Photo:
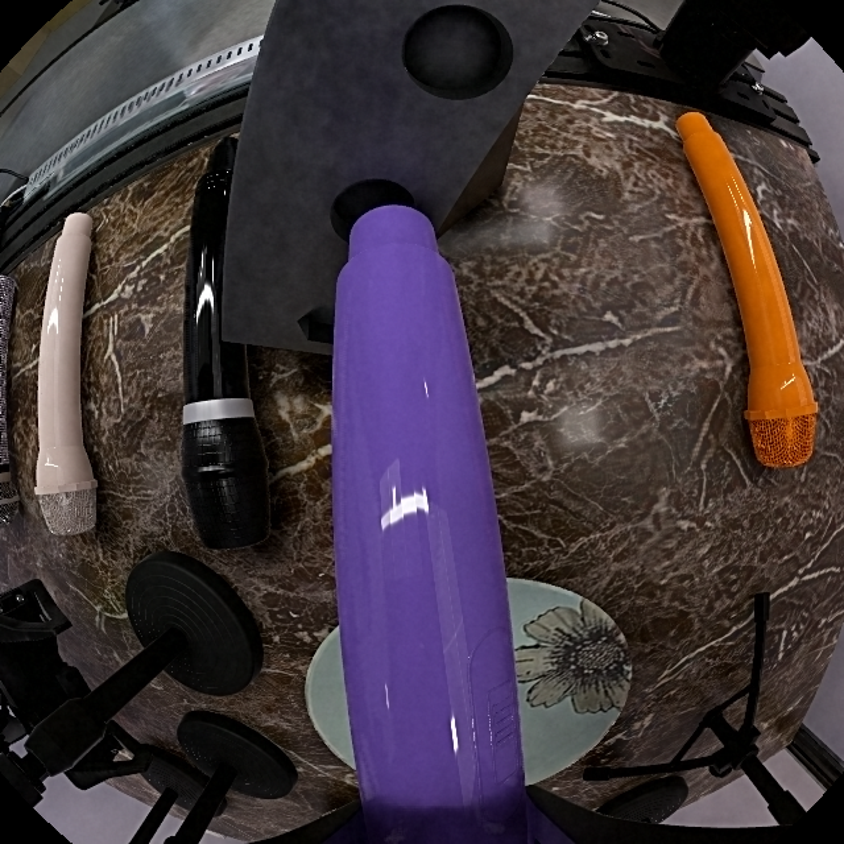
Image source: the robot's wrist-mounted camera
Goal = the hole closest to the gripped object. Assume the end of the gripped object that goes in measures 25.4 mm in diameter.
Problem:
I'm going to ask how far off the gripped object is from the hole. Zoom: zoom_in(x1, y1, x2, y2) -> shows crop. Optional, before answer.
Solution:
zoom_in(200, 80, 630, 510)
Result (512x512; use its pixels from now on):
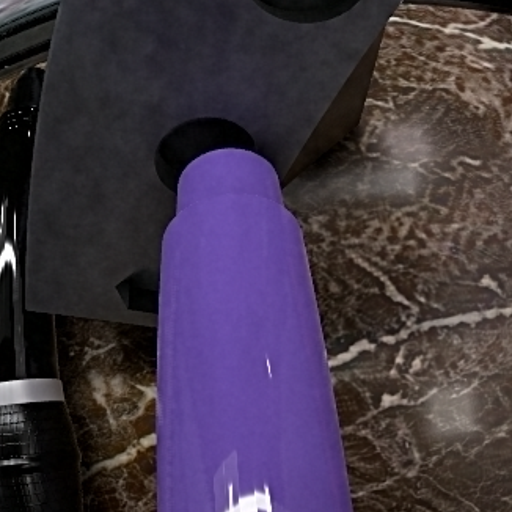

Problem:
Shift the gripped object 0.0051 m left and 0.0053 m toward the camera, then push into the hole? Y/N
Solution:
No. Swing the gripped object's rear end 4° toward the camera, pivoting on its leading end. Then make that move, and push it straight in.
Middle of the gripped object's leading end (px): [228, 185]
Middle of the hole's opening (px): [206, 161]
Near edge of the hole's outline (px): [203, 117]
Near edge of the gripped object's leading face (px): [226, 145]
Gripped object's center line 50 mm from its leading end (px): [241, 359]
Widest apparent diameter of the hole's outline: 104 px
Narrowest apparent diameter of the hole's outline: 83 px
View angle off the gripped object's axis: 40°
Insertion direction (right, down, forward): [-0.10, -0.90, 0.42]
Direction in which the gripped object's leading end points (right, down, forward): [-0.09, -0.93, 0.36]
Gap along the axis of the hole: 0.0040 m
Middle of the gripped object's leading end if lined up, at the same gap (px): [206, 170]
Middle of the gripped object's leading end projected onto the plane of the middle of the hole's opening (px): [227, 176]
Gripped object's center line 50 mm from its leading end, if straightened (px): [243, 349]
